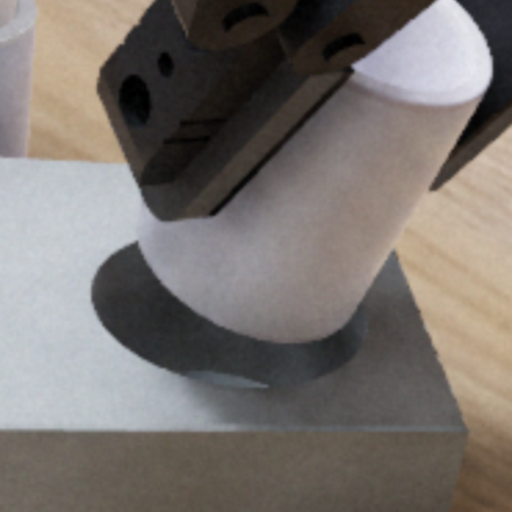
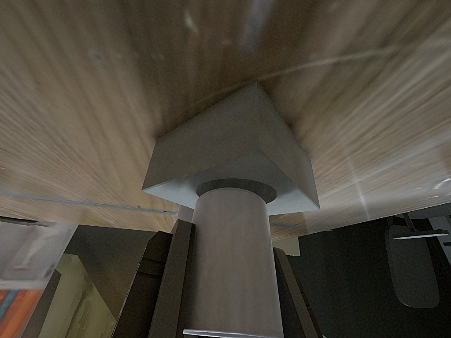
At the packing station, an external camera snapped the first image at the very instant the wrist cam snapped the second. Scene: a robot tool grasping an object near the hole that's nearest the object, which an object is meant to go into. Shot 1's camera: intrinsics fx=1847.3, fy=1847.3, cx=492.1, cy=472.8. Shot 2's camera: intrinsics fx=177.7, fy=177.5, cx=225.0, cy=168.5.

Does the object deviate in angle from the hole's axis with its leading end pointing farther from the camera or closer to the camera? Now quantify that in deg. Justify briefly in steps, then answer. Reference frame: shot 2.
If it were straight, the object would be seen about 74° from end-on
It's seen about 58° from end-on
Its tail end leans 74 - 58 = 16° closer to the camera, so its leading end points farther from the camera
Final answer: farther, 16 degrees
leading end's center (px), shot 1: (247, 257)
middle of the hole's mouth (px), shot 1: (231, 304)
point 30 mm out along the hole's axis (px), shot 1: (259, 119)
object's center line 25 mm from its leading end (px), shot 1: (317, 125)
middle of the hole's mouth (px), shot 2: (235, 195)
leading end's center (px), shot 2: (230, 209)
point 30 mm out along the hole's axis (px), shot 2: (233, 264)
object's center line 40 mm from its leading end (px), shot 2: (226, 319)
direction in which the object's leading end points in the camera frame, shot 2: [0.06, -0.71, 0.70]
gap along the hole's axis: 7.2 mm
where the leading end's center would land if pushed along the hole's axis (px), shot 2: (231, 195)
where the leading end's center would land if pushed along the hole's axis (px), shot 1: (241, 299)
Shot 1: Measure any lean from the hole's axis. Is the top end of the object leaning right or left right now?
Right
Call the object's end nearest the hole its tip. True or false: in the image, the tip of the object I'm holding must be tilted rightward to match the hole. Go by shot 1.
True
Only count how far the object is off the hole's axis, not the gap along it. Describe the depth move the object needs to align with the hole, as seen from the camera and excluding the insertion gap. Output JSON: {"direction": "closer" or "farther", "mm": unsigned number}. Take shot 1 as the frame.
{"direction": "closer", "mm": 1.8}
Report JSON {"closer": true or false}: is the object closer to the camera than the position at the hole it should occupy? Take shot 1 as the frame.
{"closer": false}
